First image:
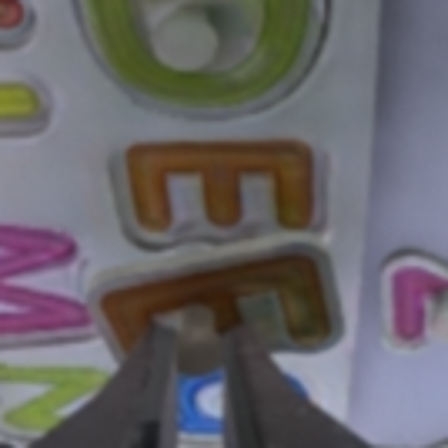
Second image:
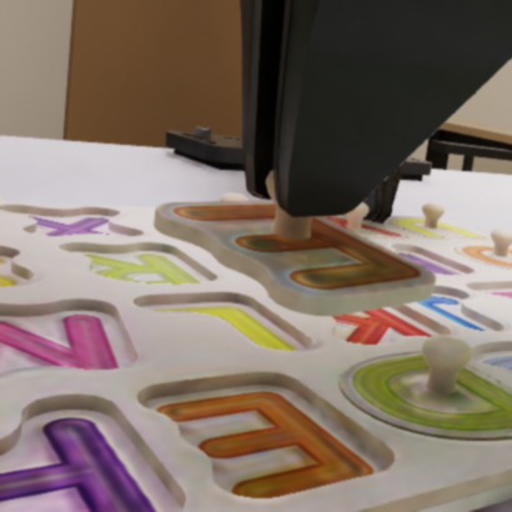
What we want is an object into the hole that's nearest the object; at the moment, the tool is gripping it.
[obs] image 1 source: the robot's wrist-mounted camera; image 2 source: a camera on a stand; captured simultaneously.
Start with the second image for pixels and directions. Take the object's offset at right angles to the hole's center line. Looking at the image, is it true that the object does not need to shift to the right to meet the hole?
Yes
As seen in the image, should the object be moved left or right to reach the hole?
Left
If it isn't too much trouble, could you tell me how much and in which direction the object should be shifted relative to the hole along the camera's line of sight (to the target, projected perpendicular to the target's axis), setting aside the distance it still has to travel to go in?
1.5 mm away from the camera
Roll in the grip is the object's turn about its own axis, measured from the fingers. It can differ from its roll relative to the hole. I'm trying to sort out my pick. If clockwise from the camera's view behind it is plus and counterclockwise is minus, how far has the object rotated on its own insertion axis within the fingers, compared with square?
-15°
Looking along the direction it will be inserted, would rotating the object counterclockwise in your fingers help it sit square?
No
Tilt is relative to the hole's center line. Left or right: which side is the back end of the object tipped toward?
Right
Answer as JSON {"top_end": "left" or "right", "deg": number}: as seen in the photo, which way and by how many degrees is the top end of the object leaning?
{"top_end": "right", "deg": 3}
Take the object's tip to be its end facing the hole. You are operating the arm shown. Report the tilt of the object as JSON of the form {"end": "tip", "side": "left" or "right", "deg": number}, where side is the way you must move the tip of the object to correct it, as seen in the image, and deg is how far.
{"end": "tip", "side": "right", "deg": 3}
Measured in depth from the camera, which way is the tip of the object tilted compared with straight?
Away from the camera
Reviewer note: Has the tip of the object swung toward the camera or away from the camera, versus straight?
The tip has swung 5° away from the camera.
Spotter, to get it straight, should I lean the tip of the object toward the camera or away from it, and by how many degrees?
Toward the camera, 5°
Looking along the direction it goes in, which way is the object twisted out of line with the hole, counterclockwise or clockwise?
It's twisted 9° counterclockwise out of line.
